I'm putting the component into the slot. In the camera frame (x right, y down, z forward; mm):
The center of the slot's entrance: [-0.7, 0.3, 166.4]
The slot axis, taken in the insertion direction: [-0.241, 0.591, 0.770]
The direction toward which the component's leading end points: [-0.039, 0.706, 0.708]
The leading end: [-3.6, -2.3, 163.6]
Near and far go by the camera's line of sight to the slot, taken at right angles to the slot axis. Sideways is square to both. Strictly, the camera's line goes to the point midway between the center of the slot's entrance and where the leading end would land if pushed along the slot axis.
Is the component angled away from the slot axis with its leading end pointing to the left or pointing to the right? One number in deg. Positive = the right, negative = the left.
13
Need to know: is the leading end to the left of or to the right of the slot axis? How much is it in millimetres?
Left, 4 mm
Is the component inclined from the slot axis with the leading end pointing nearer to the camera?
Yes
